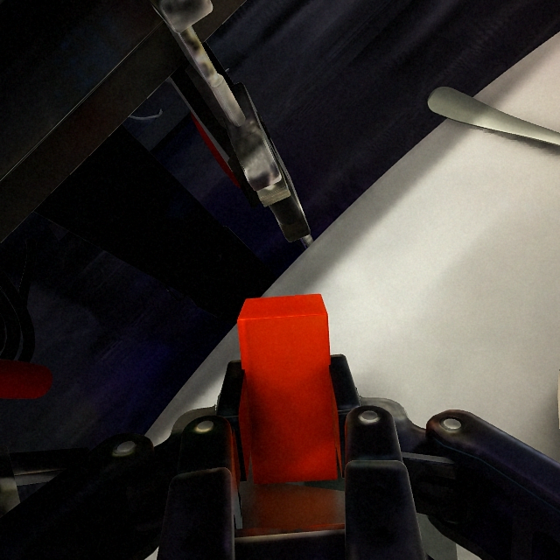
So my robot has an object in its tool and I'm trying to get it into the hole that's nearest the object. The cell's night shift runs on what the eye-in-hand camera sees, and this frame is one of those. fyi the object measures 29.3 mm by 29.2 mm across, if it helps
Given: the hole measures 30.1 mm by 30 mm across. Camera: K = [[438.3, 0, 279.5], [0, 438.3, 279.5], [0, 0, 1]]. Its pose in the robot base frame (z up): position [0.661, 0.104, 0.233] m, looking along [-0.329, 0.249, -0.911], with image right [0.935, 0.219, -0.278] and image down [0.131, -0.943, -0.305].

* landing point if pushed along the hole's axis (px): (295, 462)
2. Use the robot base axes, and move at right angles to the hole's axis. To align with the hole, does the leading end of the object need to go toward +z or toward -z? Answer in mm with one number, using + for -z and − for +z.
1.0
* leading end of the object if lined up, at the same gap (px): (329, 459)
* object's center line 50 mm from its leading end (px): (285, 330)
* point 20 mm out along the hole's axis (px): (327, 412)
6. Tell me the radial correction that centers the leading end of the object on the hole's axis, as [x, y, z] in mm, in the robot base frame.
[12.8, 2.6, -1.0]
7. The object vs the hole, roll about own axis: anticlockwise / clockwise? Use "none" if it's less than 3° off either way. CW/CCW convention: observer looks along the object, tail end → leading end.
anticlockwise
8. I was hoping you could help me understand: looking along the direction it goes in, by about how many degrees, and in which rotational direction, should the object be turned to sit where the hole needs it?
17.0° clockwise
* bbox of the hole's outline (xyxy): [278, 439, 375, 494]
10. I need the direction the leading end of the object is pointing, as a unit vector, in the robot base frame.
[0.14, -0.86, -0.49]
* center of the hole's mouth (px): (330, 463)
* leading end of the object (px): (294, 458)
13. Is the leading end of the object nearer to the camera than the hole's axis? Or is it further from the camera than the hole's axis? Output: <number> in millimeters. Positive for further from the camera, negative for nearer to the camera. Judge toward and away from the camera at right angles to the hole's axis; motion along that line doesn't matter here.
2.1
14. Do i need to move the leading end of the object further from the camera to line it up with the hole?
no
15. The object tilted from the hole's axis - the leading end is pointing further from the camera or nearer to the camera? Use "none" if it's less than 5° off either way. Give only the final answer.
none
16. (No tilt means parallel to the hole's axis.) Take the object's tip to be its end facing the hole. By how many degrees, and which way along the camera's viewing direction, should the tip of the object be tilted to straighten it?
2.8° toward the camera
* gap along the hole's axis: 1.7 mm
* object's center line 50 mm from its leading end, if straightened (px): (286, 328)
